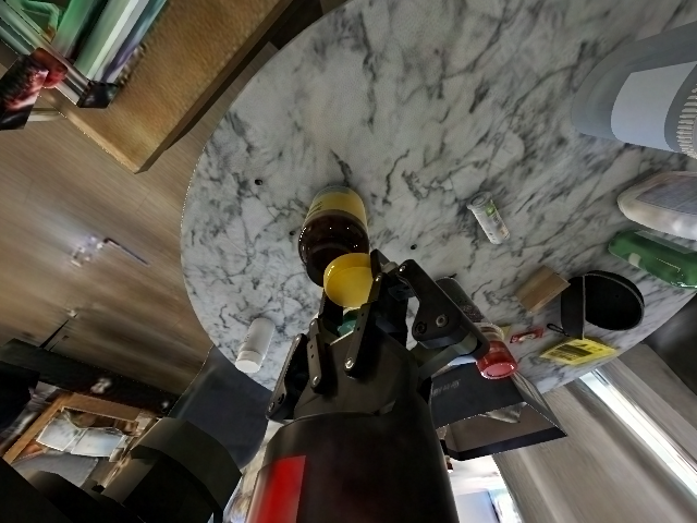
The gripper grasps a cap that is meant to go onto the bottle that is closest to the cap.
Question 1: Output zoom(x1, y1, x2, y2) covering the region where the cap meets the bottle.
zoom(280, 200, 440, 360)
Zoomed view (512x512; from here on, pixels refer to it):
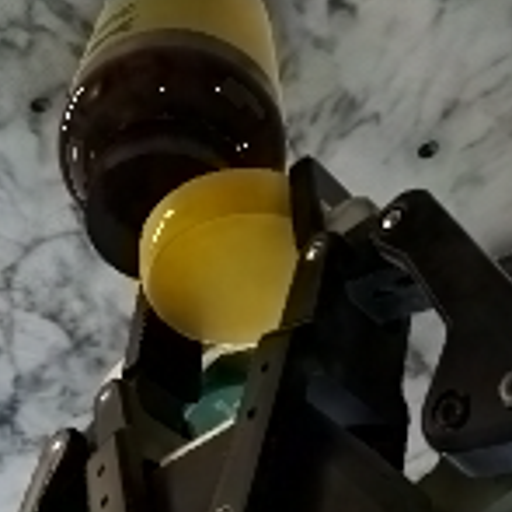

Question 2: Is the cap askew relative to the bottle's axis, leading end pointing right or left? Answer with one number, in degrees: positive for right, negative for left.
-4

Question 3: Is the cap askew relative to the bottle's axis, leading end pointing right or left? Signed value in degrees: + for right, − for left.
-4

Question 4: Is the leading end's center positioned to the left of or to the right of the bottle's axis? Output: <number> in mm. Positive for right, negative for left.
21.8

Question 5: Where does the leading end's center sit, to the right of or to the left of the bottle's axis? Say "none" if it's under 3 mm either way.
Right

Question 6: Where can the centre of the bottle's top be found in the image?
(166, 223)

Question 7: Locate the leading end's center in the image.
(239, 246)

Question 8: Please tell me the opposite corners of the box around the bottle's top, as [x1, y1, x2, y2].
[83, 151, 247, 286]

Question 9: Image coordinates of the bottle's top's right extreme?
(248, 226)

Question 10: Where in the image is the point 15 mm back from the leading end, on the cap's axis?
(245, 285)

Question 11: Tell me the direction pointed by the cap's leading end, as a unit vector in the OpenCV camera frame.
[-0.07, -0.64, 0.77]

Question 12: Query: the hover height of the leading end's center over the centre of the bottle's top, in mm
12.0 mm

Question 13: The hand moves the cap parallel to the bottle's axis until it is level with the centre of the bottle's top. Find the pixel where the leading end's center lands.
(238, 221)
